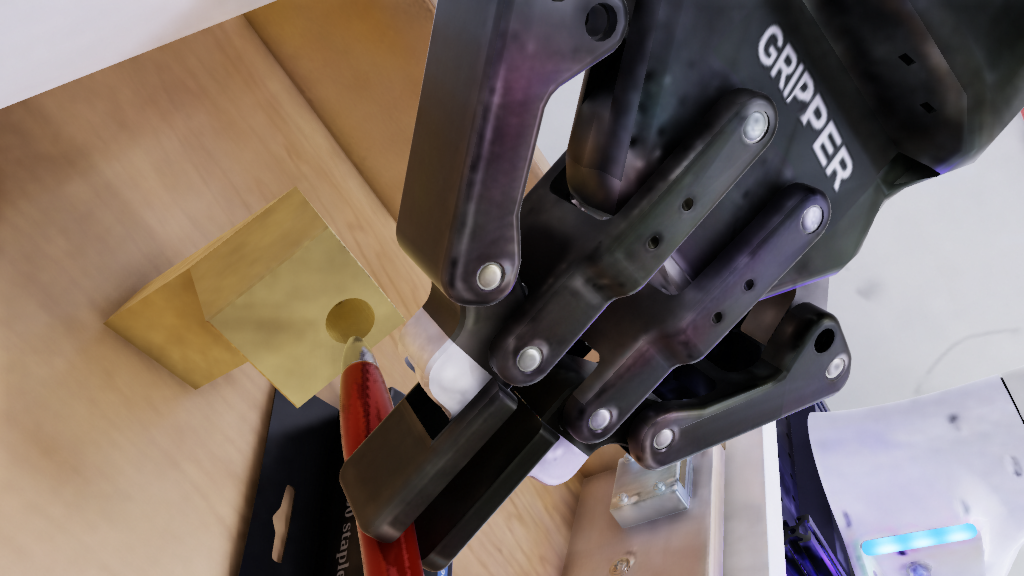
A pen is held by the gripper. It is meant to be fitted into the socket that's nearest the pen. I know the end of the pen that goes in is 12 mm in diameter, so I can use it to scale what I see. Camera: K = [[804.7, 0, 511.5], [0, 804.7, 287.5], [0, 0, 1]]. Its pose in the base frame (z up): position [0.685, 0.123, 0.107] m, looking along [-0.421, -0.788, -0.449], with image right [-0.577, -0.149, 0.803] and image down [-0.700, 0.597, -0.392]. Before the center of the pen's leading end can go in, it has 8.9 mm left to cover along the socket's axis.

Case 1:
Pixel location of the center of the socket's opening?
[350, 321]
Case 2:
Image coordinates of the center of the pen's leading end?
[355, 341]
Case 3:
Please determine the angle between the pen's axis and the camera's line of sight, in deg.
36 degrees
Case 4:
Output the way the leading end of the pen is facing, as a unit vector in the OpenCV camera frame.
[-0.26, -0.53, 0.81]
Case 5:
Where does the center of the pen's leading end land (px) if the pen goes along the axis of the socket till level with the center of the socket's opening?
[346, 327]
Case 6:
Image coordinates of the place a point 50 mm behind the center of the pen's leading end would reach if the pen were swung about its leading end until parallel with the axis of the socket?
[420, 442]
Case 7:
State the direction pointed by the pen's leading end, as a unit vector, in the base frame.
[0.18, -0.92, -0.36]
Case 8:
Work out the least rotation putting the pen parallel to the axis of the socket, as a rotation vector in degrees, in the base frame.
[13, 2, 1]
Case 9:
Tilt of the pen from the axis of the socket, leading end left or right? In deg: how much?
right, 11 degrees
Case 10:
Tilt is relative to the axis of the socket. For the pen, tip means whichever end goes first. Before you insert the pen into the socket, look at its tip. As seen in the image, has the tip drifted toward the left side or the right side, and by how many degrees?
The right side, 11 degrees
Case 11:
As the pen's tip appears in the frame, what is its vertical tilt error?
Tip tilted up
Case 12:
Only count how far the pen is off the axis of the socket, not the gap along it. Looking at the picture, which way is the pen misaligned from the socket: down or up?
Down
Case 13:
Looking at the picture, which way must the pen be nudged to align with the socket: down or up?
Up
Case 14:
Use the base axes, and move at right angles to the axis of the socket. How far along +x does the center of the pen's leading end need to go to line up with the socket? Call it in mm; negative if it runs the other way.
+0.5
